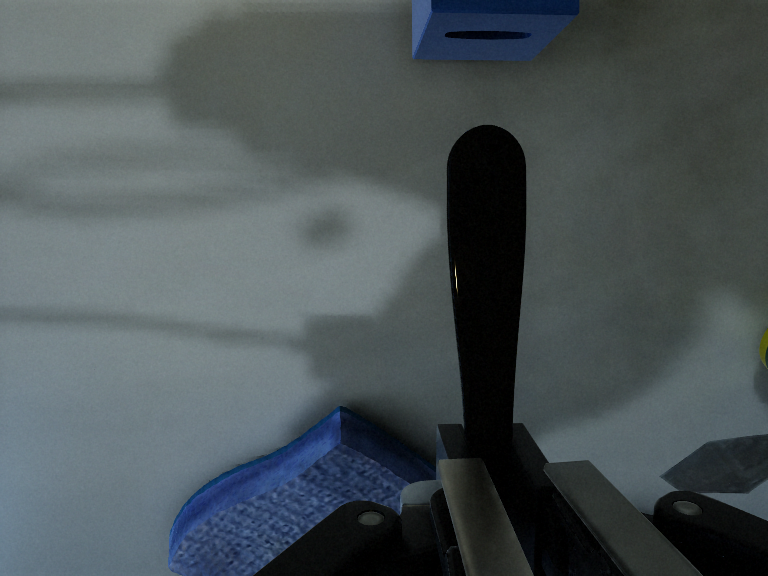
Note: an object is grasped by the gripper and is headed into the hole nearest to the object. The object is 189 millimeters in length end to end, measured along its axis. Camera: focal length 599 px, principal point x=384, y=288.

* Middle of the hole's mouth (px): x=488, y=35
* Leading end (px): x=486, y=125
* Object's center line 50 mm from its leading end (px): x=484, y=329
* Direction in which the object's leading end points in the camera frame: [-0.01, -0.99, -0.14]
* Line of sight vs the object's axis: 83°
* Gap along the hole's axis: 24.1 mm
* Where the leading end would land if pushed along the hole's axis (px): x=486, y=22

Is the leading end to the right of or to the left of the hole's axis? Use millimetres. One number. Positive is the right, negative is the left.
-0.3

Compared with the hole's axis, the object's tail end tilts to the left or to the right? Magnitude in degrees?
Left, 1°

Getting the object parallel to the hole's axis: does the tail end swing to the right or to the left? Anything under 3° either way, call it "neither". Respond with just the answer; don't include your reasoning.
neither

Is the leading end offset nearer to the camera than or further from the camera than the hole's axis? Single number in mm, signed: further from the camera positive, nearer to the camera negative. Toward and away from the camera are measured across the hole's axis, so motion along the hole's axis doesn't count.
-8.8

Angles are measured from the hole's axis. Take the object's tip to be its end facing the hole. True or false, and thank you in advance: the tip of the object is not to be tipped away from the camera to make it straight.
False

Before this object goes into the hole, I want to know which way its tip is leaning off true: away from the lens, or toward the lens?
Toward the lens
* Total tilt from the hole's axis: 5°
